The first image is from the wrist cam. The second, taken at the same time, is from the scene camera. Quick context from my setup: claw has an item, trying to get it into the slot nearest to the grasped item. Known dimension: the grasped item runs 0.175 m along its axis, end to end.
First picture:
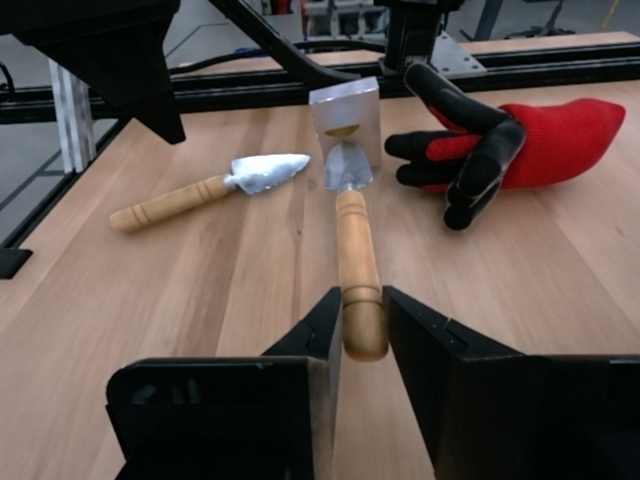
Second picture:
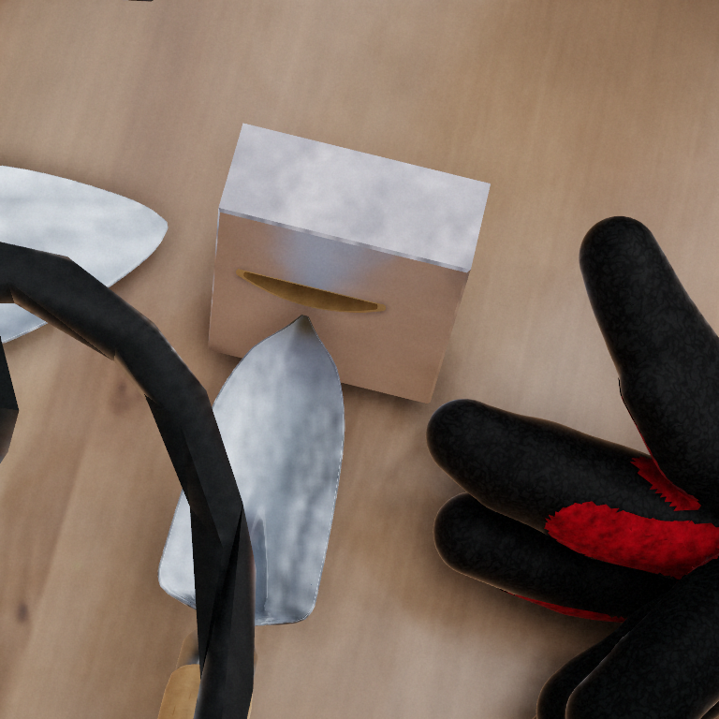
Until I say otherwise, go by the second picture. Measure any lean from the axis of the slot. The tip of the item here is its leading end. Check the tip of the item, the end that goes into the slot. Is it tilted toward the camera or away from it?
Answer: Away from it

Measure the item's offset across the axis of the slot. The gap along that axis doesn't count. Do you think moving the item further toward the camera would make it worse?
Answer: No

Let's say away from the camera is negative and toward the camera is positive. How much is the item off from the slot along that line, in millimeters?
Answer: -6 mm
